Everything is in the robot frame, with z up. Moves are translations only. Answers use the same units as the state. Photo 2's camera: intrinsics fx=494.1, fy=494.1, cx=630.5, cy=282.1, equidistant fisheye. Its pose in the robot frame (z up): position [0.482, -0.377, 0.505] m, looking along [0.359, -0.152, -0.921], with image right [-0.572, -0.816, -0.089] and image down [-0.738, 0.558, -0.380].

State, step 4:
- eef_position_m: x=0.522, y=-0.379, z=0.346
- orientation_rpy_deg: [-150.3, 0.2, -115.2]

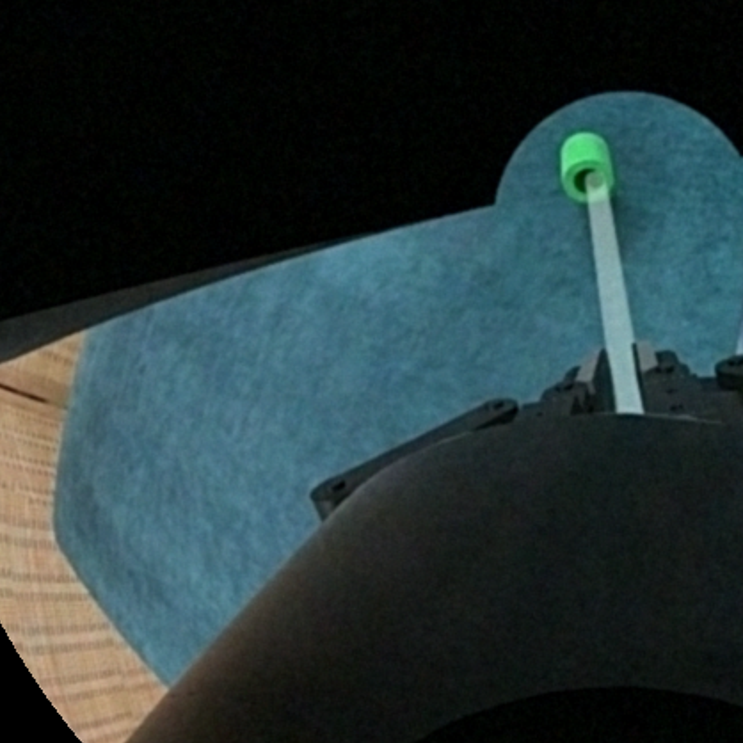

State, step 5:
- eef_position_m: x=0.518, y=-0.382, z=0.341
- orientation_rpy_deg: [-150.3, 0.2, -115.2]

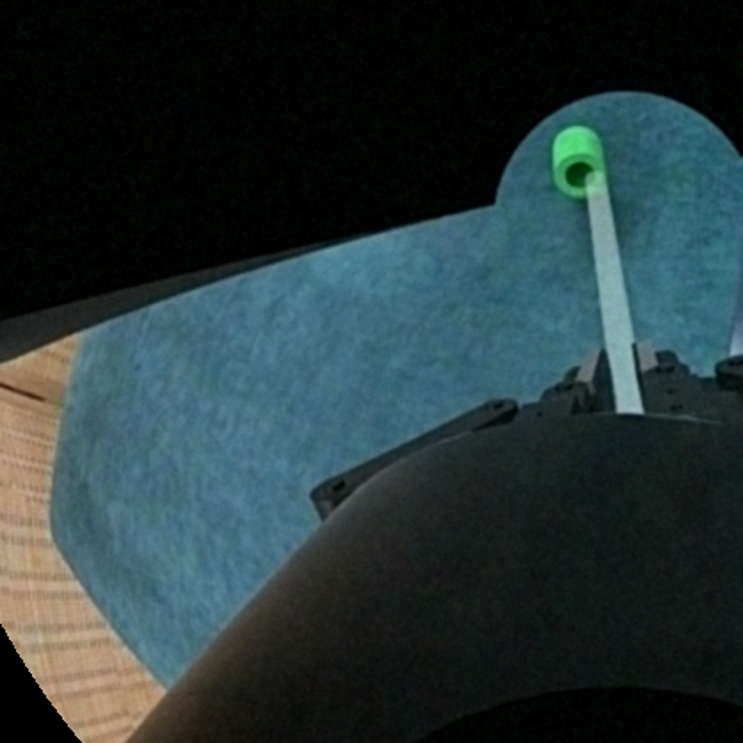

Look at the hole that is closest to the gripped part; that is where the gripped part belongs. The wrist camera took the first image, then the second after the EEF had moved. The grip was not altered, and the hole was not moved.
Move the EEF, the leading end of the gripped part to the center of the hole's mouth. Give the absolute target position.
x=0.524, y=-0.376, z=0.344
